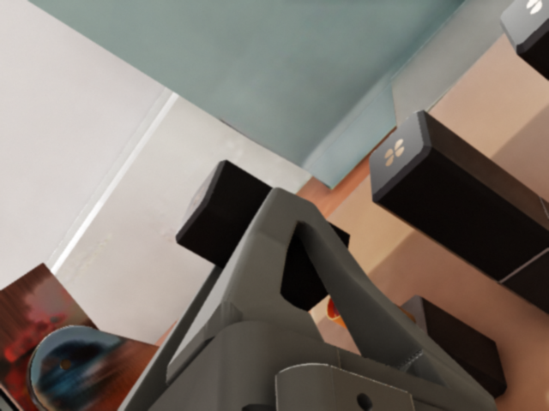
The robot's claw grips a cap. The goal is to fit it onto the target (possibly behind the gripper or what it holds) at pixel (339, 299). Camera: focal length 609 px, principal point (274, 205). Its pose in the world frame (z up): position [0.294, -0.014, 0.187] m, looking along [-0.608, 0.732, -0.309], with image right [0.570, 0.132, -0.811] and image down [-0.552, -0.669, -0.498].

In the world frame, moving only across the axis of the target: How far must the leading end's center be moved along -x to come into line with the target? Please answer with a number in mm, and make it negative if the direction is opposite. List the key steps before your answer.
Move down in the image ≈ 4.5 mm, along [-0.72, -0.69, 0.00]
Move farther from the camera ≈ -0.1 mm, along [-0.69, 0.72, 0.00]
x: 4.5 × -0.72 + -0.1 × -0.69 = -3.2 mm
Answer: 3.2

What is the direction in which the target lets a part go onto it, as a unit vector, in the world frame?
[0.00, 0.00, -1.00]

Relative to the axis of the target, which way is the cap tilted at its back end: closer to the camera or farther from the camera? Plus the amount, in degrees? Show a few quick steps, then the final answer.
Leading end at (326, 273)
30 mm back along its center line: (239, 223)
If it were straight, that would be at (241, 224)
The difference has a component of 2.6 px farther from the camera
At about 0.99 px/mm, that's 2.6 / 0.99 = 2.6 mm
Its back end leans asin(2.6 / 30) = 5° that way, so its leading end points closer to the camera
Answer: farther, 5 degrees

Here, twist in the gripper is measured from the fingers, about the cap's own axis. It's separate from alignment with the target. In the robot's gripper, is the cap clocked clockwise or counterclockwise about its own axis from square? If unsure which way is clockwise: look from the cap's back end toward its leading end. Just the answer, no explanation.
clockwise
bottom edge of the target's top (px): (328, 319)
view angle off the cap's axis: 70 degrees
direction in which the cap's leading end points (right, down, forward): [0.83, 0.50, 0.23]
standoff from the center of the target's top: 8.0 mm
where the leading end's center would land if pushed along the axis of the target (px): (347, 286)
